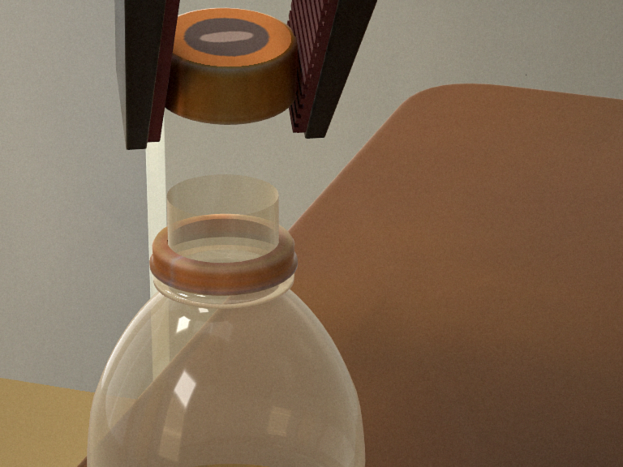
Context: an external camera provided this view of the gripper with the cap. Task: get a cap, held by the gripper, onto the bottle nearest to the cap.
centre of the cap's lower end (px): (225, 90)
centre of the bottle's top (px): (223, 240)
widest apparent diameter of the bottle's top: 142 px
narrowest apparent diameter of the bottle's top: 56 px
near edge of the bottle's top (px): (223, 269)
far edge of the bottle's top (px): (223, 212)
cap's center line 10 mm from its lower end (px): (226, 51)
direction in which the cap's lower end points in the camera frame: [-0.04, 0.85, 0.52]
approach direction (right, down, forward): [0.00, 0.92, 0.39]
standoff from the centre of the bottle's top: 37.7 mm
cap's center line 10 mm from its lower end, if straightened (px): (225, 48)
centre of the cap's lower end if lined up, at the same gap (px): (221, 88)
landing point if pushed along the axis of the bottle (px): (227, 242)
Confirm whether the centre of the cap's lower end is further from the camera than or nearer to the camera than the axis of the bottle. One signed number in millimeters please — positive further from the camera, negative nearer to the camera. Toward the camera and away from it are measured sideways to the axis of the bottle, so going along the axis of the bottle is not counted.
-1.7
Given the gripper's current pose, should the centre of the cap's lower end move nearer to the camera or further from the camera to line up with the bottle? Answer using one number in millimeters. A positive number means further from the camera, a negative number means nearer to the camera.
1.7
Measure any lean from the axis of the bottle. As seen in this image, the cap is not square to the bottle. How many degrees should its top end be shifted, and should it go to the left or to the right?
2 degrees, to the left
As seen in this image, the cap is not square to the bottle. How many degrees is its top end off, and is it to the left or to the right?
2 degrees, to the right
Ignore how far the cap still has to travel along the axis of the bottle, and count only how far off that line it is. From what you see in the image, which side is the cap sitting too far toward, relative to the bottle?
The right
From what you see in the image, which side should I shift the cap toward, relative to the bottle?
The left
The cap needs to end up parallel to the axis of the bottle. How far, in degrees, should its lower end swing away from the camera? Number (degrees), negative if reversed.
-8
